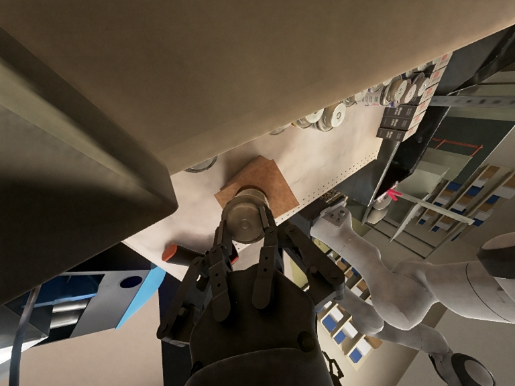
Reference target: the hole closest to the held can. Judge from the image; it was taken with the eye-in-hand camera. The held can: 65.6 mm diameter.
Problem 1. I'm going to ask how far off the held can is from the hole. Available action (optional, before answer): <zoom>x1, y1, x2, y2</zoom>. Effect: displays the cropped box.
<zoom>210, 170, 310, 270</zoom>
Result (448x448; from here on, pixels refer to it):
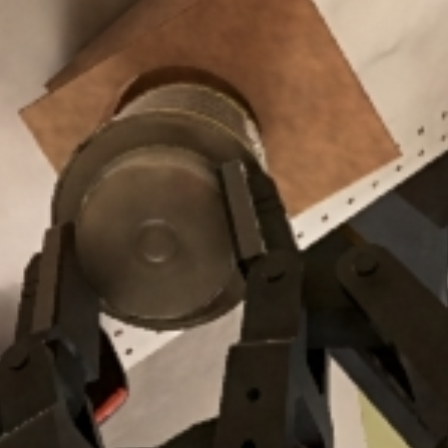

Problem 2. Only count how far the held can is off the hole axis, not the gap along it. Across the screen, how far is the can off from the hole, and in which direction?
2.8 mm to the right

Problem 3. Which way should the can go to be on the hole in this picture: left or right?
left

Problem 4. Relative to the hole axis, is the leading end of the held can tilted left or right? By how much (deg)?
left, 1°

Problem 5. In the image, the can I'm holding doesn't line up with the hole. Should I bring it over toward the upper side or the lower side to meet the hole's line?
upper

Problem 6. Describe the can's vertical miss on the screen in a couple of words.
Too far down
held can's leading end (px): (184, 163)
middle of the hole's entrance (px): (178, 150)
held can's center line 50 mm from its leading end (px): (172, 196)
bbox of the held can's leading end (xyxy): [103, 82, 265, 242]
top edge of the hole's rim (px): (178, 65)
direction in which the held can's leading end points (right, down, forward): [0.04, -0.13, 0.99]

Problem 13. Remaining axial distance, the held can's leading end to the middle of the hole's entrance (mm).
Hard to tell when looking along the axis: about 0 to 25 mm. A side view would settle it.
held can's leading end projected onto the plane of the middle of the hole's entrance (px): (185, 160)
